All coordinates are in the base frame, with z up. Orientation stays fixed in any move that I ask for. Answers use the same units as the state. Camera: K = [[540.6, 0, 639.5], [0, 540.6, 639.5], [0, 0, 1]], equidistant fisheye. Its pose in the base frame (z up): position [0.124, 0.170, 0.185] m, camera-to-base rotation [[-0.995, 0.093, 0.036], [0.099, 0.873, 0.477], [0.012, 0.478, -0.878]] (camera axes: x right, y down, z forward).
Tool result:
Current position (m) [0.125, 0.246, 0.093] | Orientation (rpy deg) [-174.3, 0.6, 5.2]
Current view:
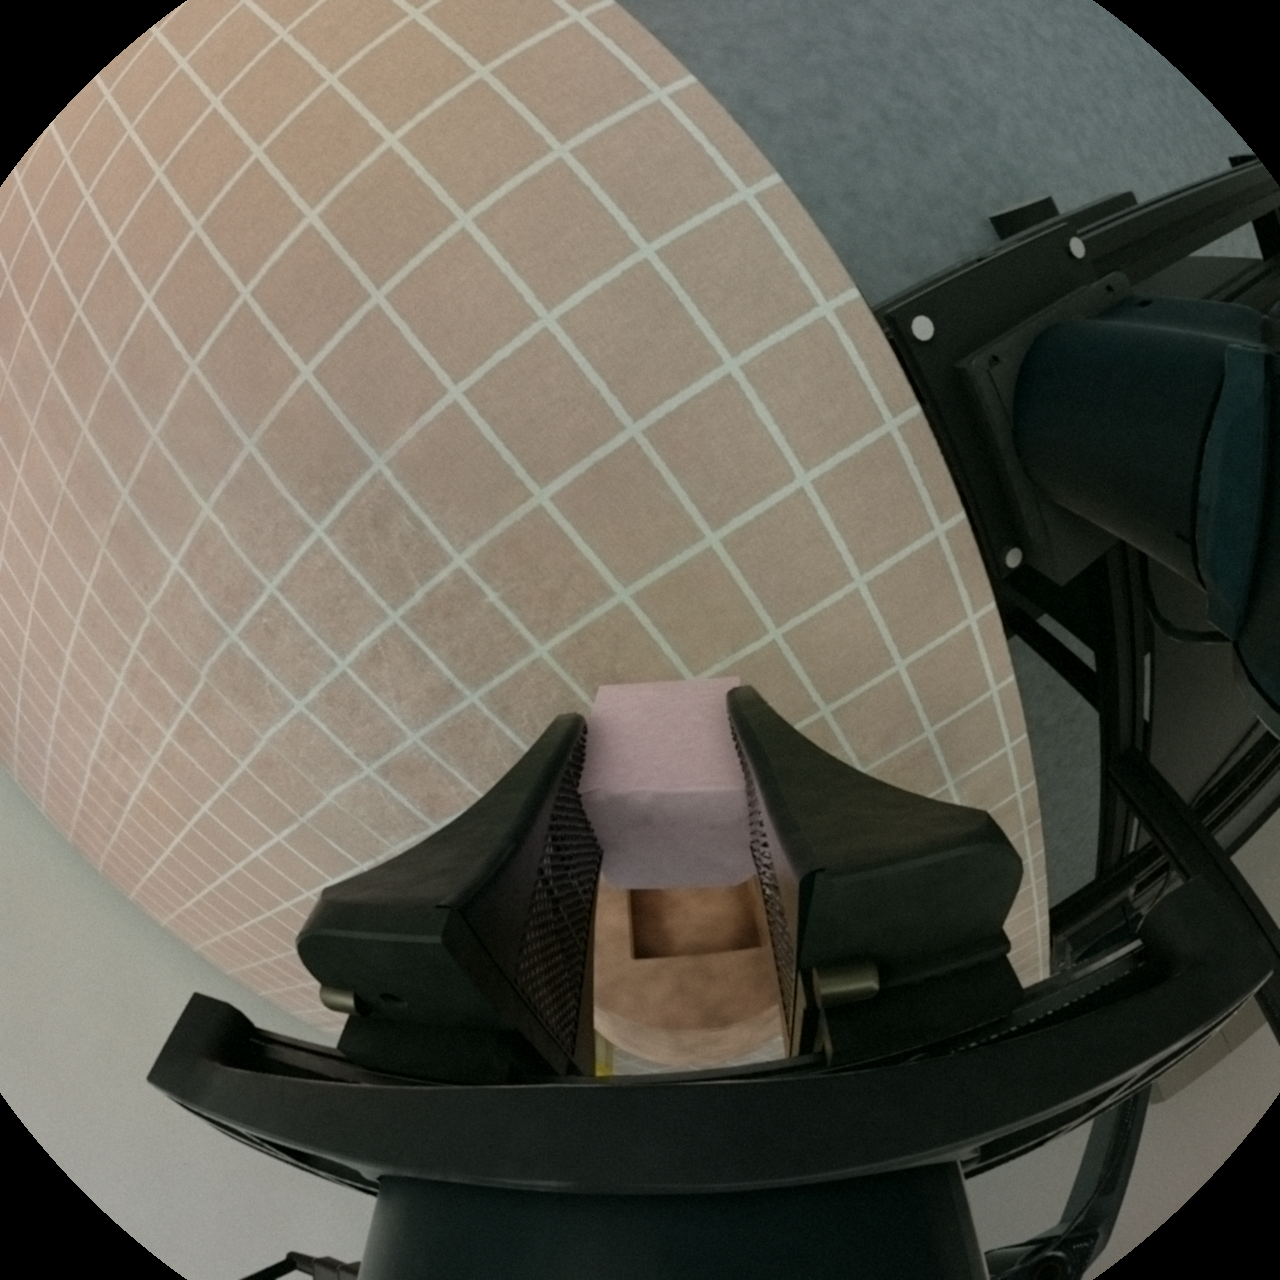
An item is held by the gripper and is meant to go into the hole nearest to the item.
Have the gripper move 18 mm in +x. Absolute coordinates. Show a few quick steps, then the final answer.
Now at [0.125, 0.246, 0.093]
Move by [0.018, 0.000, 0.000]
x: 0.125 + 0.018 = 0.143
y: 0.246 + 0.000 = 0.246
z: 0.093 + 0.000 = 0.093
So: [0.143, 0.246, 0.093]
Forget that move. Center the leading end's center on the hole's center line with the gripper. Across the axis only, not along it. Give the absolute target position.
[0.125, 0.246, 0.093]
